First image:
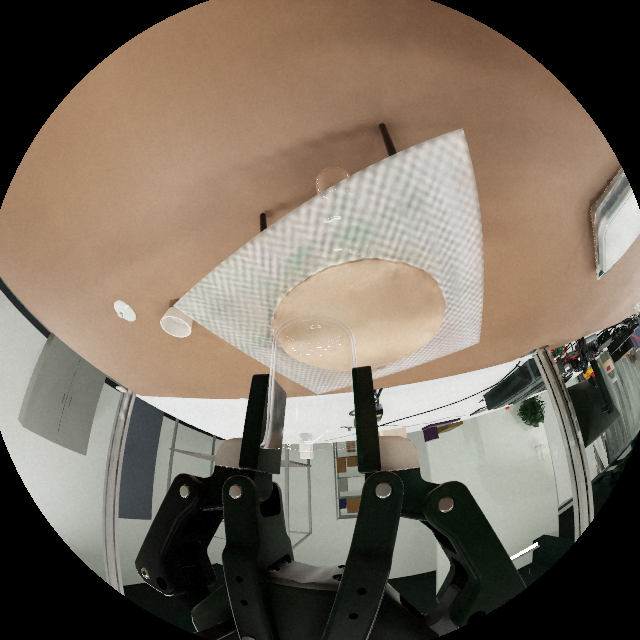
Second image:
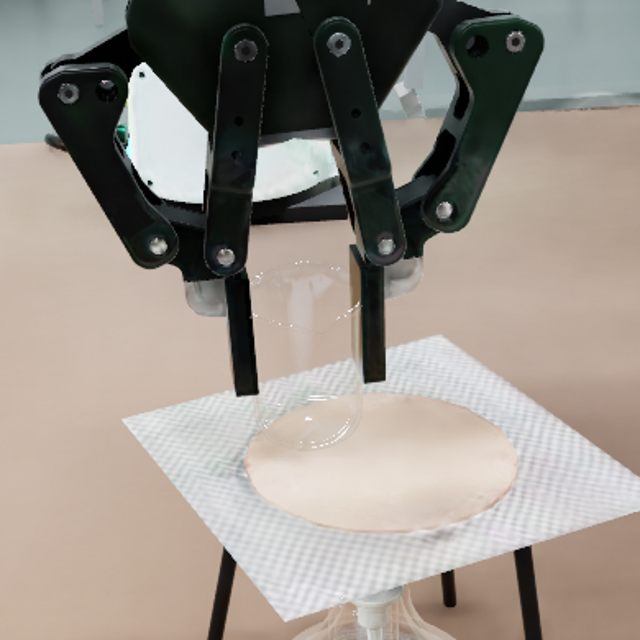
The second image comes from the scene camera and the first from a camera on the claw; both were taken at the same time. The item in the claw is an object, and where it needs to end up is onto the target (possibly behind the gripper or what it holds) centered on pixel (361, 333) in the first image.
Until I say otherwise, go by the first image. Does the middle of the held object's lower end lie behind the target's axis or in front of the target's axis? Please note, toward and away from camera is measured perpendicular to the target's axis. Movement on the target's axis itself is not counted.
In front
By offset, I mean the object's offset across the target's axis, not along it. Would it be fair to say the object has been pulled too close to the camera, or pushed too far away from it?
pulled
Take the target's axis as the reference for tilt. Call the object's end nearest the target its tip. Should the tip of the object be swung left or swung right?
It should be swung left.
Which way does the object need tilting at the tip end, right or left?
Left
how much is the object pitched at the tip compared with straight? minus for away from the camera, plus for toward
+6°
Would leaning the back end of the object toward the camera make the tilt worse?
No
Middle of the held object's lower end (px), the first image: (313,331)
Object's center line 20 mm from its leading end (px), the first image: (313,375)
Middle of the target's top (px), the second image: (379,453)
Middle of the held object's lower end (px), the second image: (309,426)
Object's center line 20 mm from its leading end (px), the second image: (306,374)
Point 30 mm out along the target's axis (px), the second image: (381,367)
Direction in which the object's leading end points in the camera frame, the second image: [0.09, 0.80, 0.60]
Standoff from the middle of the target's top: 4.2 mm
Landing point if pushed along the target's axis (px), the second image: (309,437)
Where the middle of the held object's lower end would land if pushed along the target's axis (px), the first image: (313,323)
